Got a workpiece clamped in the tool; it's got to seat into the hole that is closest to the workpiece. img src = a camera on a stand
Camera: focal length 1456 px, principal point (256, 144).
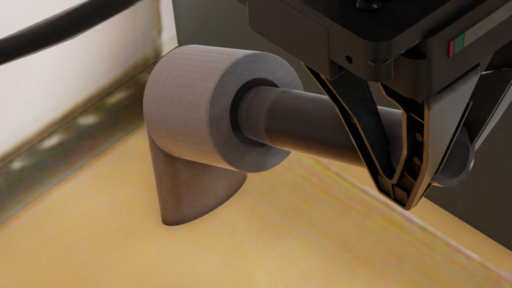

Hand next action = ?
It's lined up and straight, so slide it straight in.
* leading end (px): (260, 113)
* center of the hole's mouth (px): (258, 112)
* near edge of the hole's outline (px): (229, 108)
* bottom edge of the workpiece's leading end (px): (255, 140)
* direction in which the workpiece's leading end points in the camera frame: [-0.59, -0.15, 0.79]

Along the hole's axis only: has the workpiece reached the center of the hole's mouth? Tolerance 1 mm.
yes
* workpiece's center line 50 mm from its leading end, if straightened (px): (349, 127)
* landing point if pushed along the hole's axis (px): (258, 112)
